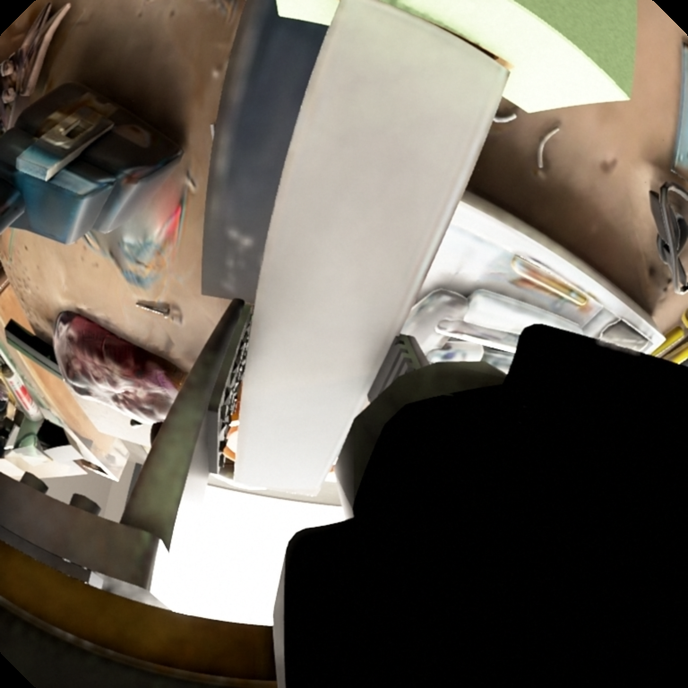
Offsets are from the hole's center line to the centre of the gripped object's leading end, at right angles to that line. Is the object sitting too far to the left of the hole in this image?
No
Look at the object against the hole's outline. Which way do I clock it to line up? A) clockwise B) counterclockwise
B
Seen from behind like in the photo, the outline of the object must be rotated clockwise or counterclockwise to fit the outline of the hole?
counterclockwise
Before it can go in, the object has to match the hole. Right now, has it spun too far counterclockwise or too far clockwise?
clockwise
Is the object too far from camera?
No
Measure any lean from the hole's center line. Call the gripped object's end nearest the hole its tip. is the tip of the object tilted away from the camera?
no
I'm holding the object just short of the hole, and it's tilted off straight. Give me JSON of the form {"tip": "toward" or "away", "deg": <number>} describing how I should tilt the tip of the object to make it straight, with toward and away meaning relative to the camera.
{"tip": "away", "deg": 9}
